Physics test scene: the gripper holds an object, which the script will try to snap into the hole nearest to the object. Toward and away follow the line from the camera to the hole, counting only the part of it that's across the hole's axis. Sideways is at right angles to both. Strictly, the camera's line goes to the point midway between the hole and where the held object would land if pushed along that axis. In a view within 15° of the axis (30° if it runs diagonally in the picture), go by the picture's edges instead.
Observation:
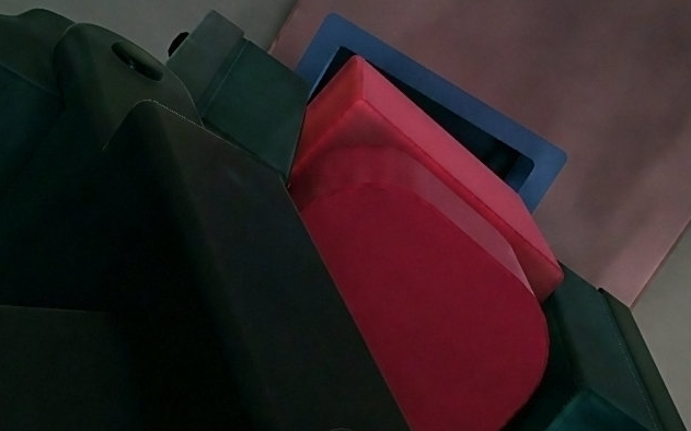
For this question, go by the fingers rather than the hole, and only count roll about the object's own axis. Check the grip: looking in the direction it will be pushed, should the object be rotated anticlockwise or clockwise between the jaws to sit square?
It should be rotated anticlockwise between the jaws.

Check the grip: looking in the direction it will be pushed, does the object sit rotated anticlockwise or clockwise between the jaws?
It sits rotated clockwise between the jaws.

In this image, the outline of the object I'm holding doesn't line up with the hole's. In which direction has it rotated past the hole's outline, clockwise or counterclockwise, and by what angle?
Clockwise, 11°.

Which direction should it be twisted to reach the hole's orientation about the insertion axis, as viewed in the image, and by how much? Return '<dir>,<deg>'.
counterclockwise,11

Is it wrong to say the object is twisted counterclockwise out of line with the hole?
Yes

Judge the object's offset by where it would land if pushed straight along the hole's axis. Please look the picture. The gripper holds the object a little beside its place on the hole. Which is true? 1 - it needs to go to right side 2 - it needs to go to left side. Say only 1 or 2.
1

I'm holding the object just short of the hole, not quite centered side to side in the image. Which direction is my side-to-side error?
Leftward.

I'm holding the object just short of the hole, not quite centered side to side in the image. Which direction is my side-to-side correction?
Rightward.

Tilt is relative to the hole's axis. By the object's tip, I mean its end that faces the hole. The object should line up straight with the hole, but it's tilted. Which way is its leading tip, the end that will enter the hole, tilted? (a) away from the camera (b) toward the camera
a

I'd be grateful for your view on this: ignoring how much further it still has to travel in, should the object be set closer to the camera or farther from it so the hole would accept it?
closer

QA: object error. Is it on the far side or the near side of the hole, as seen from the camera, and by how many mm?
Far side, 1 mm

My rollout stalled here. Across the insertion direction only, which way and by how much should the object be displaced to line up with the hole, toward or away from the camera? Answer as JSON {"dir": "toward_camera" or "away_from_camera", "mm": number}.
{"dir": "toward_camera", "mm": 1}

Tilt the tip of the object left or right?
Right

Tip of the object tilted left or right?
Left

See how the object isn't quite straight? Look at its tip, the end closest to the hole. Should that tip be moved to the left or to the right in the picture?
Right
